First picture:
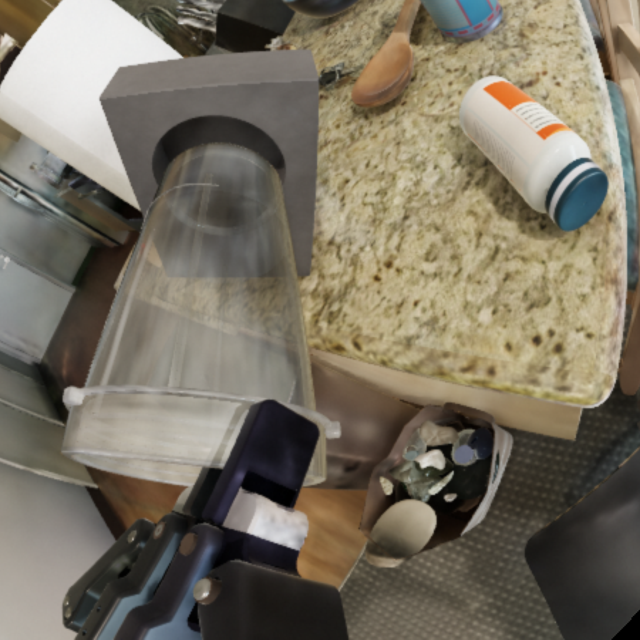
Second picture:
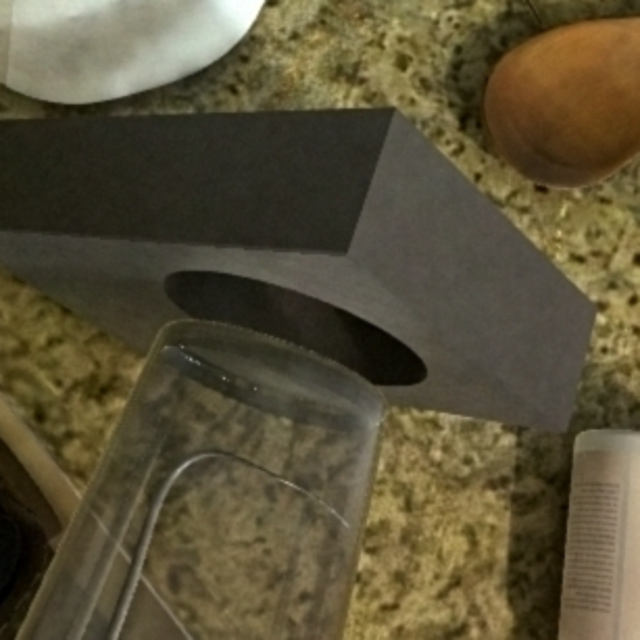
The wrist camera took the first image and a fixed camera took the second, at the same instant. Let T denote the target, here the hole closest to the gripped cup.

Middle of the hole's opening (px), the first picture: (218, 172)
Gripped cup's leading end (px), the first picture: (221, 189)
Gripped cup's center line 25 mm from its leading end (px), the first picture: (218, 219)
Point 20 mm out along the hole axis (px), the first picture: (215, 195)
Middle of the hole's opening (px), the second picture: (291, 330)
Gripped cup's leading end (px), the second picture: (274, 364)
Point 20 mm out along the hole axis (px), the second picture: (270, 393)
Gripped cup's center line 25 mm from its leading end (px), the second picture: (248, 444)
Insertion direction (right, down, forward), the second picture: [0.36, -0.87, 0.35]
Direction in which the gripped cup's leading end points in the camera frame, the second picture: [0.34, -0.88, 0.34]
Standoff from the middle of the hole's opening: 10.3 mm
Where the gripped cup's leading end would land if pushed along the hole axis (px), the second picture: (285, 332)
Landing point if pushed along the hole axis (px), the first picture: (223, 177)
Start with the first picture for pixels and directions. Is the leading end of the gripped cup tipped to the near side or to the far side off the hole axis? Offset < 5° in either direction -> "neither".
neither
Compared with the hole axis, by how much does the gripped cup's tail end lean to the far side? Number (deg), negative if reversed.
0
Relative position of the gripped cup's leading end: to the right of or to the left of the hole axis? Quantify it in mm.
3.5 mm right
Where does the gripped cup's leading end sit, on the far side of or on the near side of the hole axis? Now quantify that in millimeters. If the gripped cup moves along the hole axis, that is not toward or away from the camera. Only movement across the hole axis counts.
3.6 mm to the far side
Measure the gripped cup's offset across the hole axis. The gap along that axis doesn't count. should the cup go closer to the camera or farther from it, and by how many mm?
closer to the camera, 3.6 mm
